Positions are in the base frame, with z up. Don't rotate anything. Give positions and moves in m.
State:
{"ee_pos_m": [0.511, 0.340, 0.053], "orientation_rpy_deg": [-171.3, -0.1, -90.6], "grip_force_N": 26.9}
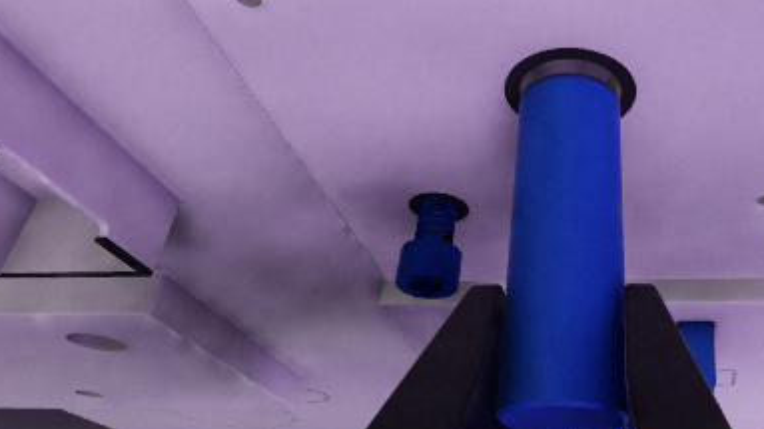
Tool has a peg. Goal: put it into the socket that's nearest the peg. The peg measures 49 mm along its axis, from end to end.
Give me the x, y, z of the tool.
[0.511, 0.340, 0.053]
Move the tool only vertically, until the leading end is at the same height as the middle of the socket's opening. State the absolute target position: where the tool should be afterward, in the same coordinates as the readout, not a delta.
[0.511, 0.340, 0.049]
